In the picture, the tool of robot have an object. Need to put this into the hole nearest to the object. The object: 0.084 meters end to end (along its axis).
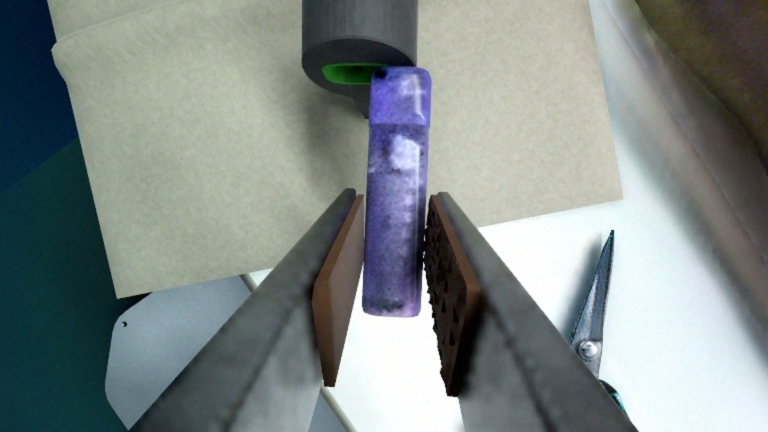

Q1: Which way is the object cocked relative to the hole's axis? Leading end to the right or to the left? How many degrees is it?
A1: 1° right

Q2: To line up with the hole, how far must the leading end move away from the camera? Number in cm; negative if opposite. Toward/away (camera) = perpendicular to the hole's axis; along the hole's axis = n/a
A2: 0.4

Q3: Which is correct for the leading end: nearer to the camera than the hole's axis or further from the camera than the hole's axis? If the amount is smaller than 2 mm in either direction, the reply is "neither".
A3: nearer

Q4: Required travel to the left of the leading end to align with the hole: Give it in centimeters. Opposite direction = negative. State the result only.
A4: 1.5

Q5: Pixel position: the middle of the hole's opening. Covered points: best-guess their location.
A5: (360, 74)

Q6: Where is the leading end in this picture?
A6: (401, 73)

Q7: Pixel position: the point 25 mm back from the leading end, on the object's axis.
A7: (398, 145)

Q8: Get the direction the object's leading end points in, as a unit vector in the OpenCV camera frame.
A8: [0.04, -1.00, -0.03]

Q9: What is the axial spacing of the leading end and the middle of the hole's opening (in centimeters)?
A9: 0.1

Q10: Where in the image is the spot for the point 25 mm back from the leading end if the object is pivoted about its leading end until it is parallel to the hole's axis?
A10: (399, 145)

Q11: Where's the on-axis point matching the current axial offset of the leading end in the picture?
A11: (360, 77)

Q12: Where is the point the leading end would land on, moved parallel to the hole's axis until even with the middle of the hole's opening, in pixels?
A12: (401, 70)
